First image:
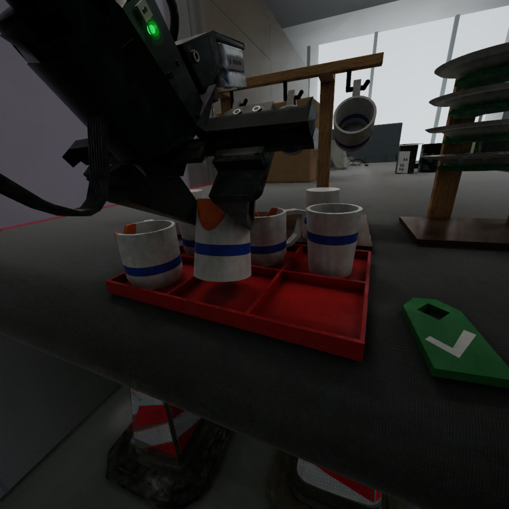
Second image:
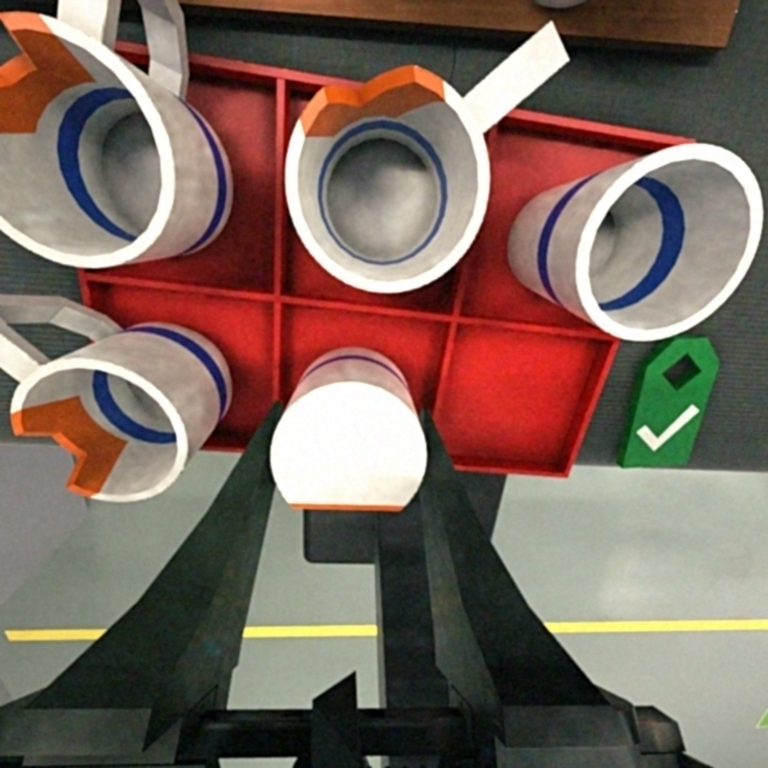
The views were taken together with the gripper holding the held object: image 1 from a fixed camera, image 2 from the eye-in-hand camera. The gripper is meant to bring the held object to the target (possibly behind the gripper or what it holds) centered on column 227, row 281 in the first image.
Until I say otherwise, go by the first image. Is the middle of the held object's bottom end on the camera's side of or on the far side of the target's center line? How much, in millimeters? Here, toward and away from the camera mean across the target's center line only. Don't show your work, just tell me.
1.3 mm to the camera's side

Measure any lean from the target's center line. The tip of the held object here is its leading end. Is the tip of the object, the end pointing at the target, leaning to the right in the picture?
No

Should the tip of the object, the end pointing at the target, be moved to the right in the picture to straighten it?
Yes

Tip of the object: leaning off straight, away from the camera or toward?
Toward

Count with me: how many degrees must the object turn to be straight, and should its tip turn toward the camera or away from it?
11 degrees, away from the camera.

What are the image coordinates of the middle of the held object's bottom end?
[222, 273]

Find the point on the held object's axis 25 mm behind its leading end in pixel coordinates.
[223, 246]

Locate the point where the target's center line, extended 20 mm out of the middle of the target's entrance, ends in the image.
[225, 261]

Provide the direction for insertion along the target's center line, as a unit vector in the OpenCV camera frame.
[0.06, 0.93, 0.37]

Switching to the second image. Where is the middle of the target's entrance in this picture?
[359, 390]

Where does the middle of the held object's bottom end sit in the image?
[353, 404]

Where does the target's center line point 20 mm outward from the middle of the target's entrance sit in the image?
[358, 409]

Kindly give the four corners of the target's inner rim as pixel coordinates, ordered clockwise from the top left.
[280, 301], [451, 321], [423, 463], [277, 451]

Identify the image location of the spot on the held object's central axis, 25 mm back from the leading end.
[352, 419]

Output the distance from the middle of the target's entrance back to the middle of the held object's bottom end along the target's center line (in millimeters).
9.1

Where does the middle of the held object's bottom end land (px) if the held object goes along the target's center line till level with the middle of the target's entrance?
[353, 396]

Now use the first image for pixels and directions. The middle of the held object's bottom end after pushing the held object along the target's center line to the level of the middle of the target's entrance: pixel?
[223, 282]
